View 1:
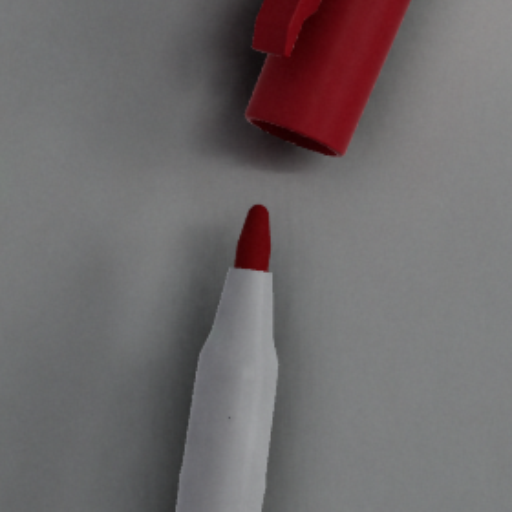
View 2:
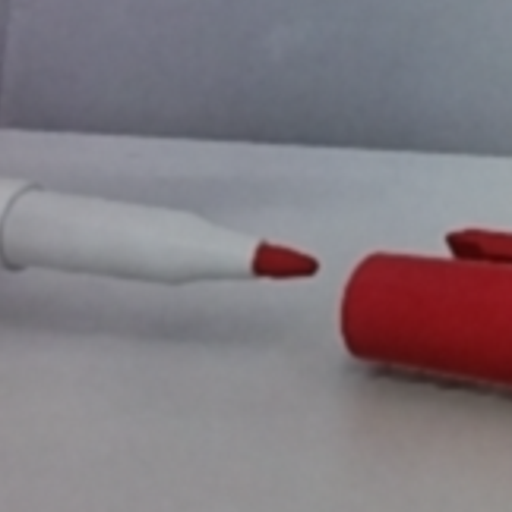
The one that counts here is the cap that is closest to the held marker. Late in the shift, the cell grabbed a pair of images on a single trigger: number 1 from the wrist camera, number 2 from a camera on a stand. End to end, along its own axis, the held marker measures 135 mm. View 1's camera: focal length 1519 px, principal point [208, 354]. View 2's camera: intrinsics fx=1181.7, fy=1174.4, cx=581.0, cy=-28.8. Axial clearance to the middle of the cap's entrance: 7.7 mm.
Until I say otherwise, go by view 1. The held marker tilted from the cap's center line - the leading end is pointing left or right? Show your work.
Leading end at [259, 204]
20 mm back along its center line: [232, 404]
If it were straight, that would be at [183, 391]
The difference has a component of 50.5 px right
At about 10.1 px/mm, that's 50.5 / 10.1 = 5.0 mm
Its rear end leans asin(5.0 / 20) = 14° that way, so its leading end points left
So: Left

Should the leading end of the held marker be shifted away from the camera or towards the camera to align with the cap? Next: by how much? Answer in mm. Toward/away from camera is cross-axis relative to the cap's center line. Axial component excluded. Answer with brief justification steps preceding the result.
View 1: leading end at [259, 204], cap at [293, 137]
View 2: leading end at [318, 267], cap at [370, 305]
Let g be the gap along the axis, d the offset away from view 1's camera, and s the offset to the right in view 1
s ≈ -0.6 mm
In view 1 it looks 7.3 mm out along the axis: 0.99 g + 0.11 d = 7.3
In view 2 it looks -3.1 mm across the axis (down is positive): 1.0 d + 0.1 s = -3.1
Solving: g = 7.7 mm, d = -3.0 mm
So: 3.0 mm away

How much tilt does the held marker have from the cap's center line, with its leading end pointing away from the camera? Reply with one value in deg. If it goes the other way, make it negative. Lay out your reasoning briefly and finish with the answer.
If it were straight, the held marker would be seen about 86° from end-on
It's seen about 84° from end-on
Its rear end leans 86 - 84 = 2° towards the camera, so its leading end points away from the camera
So: 2

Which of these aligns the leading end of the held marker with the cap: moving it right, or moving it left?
Right

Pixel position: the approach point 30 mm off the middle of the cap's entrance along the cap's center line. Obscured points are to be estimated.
[181, 413]

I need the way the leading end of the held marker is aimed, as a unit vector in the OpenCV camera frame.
[0.13, -0.99, 0.00]

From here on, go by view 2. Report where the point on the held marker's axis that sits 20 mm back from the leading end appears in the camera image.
[148, 244]

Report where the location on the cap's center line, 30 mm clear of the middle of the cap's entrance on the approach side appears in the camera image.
[151, 276]

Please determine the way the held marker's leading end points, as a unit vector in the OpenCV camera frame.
[0.98, 0.08, -0.19]

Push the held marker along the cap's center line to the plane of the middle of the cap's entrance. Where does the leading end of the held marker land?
[377, 275]

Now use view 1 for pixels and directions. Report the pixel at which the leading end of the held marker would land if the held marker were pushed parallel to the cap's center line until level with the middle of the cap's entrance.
[289, 131]

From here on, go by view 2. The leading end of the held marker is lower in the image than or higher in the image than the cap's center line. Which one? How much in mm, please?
3.1 mm higher

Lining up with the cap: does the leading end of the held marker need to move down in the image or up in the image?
Down

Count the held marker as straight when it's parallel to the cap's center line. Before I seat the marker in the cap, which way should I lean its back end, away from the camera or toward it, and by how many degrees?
Away from the camera, by 15 degrees.

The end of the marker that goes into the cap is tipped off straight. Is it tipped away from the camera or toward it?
away
